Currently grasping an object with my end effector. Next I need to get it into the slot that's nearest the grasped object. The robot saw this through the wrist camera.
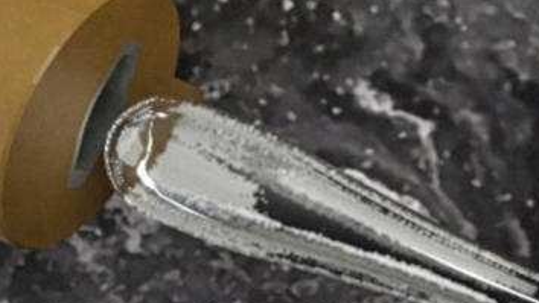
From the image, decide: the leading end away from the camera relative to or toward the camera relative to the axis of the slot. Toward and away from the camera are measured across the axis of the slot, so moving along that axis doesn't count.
away
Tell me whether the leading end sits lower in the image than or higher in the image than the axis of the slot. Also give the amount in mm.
lower, 2.5 mm
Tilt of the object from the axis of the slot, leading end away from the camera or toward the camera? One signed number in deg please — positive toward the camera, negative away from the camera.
-5
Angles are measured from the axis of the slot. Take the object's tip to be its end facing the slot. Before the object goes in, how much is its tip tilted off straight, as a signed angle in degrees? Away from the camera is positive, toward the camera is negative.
+5°
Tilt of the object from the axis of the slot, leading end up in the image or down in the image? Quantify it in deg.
up, 1°
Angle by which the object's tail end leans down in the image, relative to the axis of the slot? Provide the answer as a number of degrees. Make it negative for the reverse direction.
1
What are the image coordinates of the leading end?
[111, 132]
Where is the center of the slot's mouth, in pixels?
[104, 113]
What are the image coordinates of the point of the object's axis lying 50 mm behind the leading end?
[381, 243]
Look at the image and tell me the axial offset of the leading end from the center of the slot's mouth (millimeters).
1.8 mm
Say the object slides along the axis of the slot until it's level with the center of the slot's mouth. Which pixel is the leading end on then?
[101, 128]
